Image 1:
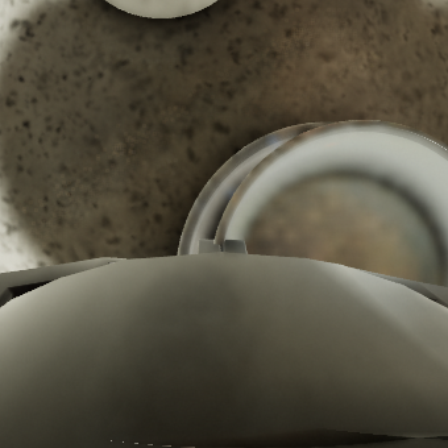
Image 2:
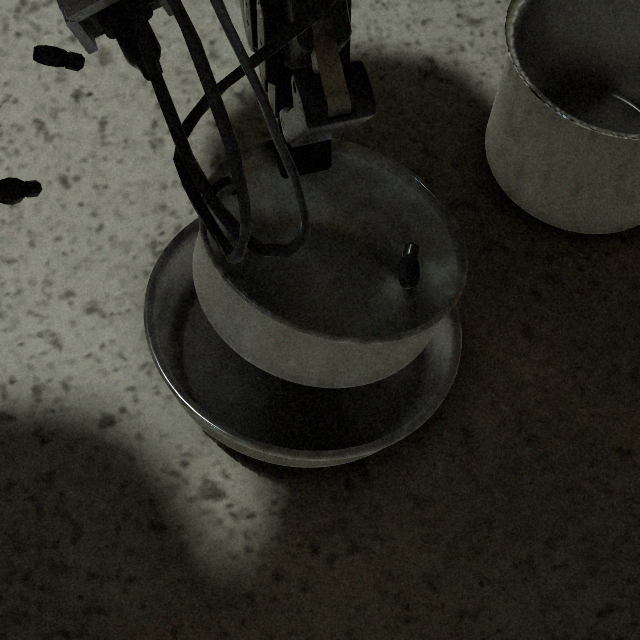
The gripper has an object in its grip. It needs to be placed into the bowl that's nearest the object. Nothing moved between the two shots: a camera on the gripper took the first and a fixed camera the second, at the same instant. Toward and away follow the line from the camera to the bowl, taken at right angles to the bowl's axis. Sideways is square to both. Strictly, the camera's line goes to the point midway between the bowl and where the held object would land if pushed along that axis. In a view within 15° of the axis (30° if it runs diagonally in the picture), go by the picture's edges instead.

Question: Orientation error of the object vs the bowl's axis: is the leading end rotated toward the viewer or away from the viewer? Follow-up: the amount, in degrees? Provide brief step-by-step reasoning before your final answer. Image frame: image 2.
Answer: Leading end at (308, 303)
30 mm back along its center line: (327, 255)
If it were straight, that would be at (319, 261)
The difference has a component of 8.5 px away from the viewer
At about 1.99 px/mm, that's 8.5 / 1.99 = 4.3 mm
Its tail end leans asin(4.3 / 30) = 8° that way, so its leading end points toward the viewer
Final answer: toward, 8°
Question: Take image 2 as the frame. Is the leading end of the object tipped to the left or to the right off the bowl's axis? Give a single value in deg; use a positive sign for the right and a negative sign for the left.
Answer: -5
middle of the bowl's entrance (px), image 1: (334, 274)
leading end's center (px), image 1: (343, 278)
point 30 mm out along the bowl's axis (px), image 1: (361, 284)
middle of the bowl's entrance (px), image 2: (304, 320)
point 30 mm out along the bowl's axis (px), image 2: (315, 279)
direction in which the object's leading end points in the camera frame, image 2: [-0.25, 0.64, 0.72]
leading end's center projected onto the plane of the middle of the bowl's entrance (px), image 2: (304, 319)
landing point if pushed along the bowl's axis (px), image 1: (333, 274)
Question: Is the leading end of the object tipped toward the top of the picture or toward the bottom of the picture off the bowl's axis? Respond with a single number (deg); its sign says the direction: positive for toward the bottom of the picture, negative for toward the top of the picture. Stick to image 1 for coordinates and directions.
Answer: 5
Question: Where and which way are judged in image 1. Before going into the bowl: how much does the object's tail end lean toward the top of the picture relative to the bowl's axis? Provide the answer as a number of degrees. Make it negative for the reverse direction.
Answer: 5
